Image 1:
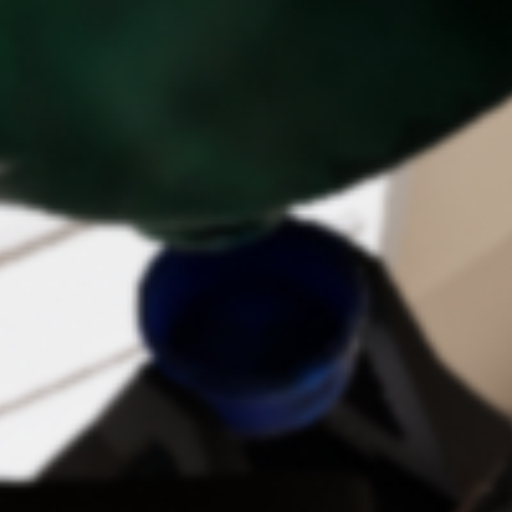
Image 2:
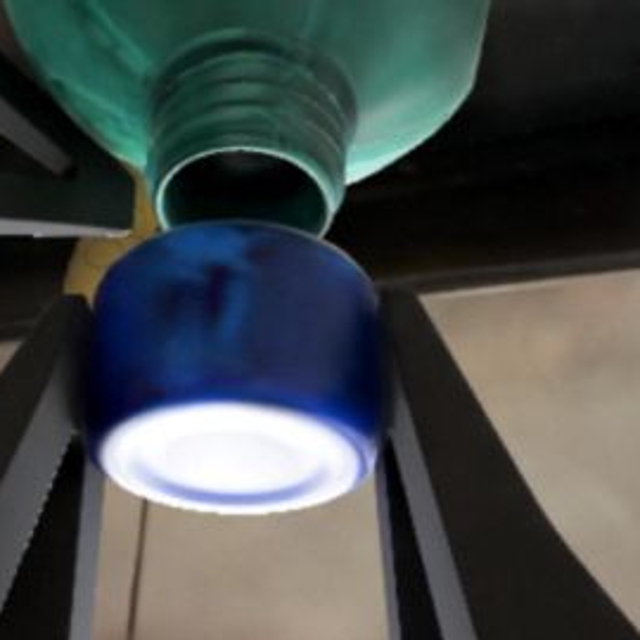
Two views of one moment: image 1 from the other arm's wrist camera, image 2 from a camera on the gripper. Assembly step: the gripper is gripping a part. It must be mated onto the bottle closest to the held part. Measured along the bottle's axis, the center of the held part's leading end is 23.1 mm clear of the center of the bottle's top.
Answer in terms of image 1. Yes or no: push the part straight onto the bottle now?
No. Swing the part's tail end 2° left, pivoting on its leading end. Shift the part 5.6 mm left and 4.9 mm farther from the camera. Then push it straight on.
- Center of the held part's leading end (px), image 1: (248, 293)
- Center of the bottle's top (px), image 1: (203, 175)
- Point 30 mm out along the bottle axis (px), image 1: (212, 293)
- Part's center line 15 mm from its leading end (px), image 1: (253, 342)
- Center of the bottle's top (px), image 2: (242, 212)
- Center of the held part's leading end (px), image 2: (235, 313)
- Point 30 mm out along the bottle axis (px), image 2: (230, 390)
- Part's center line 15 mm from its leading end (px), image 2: (231, 422)
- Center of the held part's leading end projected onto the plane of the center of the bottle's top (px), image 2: (244, 176)
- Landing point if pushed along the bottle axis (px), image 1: (246, 200)
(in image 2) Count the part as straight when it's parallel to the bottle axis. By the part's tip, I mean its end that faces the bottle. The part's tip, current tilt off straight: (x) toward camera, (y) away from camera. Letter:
y
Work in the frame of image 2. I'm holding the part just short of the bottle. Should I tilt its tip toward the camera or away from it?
Toward the camera.
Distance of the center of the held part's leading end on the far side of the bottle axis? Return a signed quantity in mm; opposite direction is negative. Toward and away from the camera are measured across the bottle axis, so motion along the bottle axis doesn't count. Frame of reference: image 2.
-7.4
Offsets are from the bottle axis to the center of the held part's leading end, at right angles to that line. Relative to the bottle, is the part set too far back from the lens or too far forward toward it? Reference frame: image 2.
Too far forward toward the lens, 7.4 mm.
